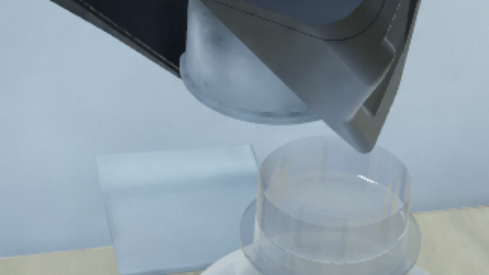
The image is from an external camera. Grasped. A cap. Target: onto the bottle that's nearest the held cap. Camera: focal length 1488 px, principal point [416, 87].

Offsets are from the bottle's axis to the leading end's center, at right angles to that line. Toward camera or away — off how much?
5.0 mm toward the camera.
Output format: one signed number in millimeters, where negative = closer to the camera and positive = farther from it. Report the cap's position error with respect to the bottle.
-5.0
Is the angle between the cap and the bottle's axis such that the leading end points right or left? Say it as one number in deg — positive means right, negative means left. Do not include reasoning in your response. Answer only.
0
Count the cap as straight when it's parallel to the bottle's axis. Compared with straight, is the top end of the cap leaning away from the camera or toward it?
Toward
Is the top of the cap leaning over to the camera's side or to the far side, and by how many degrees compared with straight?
To the camera's side, 2 degrees.
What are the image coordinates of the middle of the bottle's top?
[336, 177]
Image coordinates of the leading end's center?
[275, 69]
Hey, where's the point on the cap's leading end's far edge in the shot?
[280, 19]
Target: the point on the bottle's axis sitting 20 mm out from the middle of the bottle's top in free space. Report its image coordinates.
[345, 74]
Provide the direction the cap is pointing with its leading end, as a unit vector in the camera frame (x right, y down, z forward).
[-0.09, 0.82, 0.57]
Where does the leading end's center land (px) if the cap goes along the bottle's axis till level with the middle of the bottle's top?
[268, 191]
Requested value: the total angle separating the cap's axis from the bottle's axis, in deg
2
